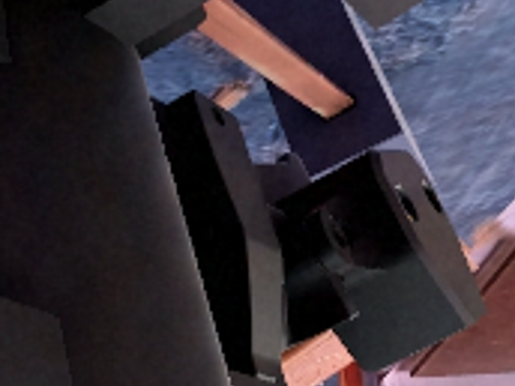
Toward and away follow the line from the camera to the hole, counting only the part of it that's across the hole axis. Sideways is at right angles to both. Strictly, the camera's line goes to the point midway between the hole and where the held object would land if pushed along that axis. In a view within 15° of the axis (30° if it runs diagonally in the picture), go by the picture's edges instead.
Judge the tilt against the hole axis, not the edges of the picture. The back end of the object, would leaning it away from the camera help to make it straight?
Yes

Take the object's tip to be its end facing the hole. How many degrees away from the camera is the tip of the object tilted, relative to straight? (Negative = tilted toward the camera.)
2°

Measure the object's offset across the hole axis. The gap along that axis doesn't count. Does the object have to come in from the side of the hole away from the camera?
No

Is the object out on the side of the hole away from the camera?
No

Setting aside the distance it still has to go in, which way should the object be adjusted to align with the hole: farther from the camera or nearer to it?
Farther

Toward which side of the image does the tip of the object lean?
Right

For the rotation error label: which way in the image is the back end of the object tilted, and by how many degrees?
Left, 9°
